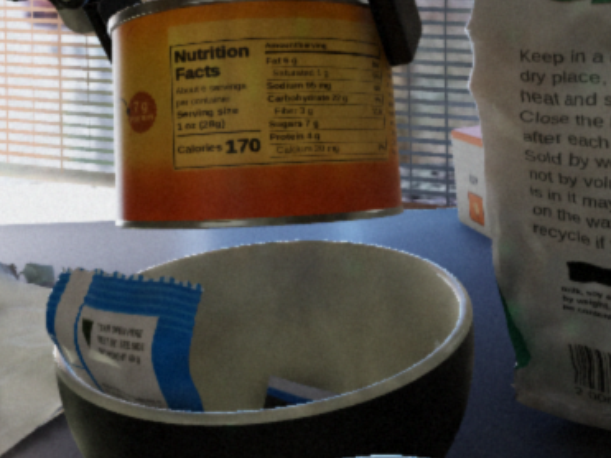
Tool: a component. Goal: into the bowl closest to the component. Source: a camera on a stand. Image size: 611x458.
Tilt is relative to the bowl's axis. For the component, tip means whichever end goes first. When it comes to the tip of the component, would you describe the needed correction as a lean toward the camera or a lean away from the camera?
Away

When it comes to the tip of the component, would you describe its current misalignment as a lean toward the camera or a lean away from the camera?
Toward

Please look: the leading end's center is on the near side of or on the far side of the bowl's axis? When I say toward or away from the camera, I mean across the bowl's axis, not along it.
Far side

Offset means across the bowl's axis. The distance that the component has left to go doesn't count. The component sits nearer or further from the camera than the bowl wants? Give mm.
Further, 10.4 mm.

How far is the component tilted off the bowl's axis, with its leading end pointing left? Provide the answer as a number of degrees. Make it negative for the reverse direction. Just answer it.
+3.8
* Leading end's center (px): [259, 218]
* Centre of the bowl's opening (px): [260, 305]
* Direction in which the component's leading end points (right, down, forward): [0.05, 0.99, -0.14]
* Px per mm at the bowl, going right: 3.5
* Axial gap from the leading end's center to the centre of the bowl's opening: 22.3 mm
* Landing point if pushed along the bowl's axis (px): [267, 291]
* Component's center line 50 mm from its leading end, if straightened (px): [240, 51]
